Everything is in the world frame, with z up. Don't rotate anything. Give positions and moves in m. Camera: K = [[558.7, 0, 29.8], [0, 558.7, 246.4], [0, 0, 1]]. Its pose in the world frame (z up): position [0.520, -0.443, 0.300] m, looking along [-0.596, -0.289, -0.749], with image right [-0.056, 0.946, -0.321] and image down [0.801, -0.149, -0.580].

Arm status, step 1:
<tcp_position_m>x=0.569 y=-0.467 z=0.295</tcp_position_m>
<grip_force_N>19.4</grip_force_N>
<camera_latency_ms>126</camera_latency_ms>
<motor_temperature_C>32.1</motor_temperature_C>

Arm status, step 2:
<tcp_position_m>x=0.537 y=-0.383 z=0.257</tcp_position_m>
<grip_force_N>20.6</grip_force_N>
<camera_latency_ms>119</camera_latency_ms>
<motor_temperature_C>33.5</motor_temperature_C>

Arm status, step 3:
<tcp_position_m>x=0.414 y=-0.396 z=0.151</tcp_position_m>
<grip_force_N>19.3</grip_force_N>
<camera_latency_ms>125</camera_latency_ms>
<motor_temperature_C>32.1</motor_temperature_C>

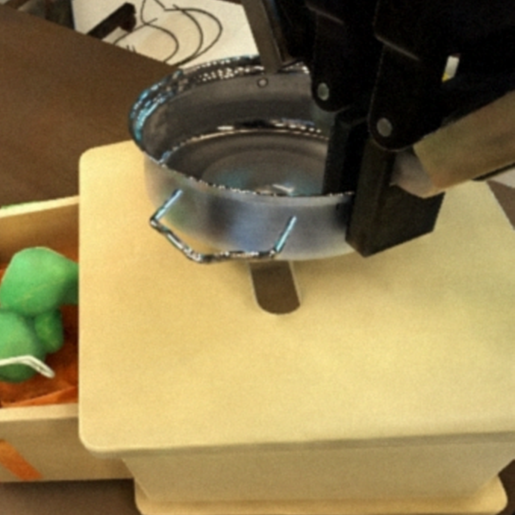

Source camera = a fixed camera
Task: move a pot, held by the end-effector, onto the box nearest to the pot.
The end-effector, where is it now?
x=0.414 y=-0.396 z=0.151
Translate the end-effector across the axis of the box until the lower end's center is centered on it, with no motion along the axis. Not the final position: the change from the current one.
x=0.012 y=-0.002 z=0.000
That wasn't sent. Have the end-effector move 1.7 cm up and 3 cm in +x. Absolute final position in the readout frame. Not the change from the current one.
x=0.444 y=-0.396 z=0.168
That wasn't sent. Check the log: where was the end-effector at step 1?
x=0.569 y=-0.467 z=0.295
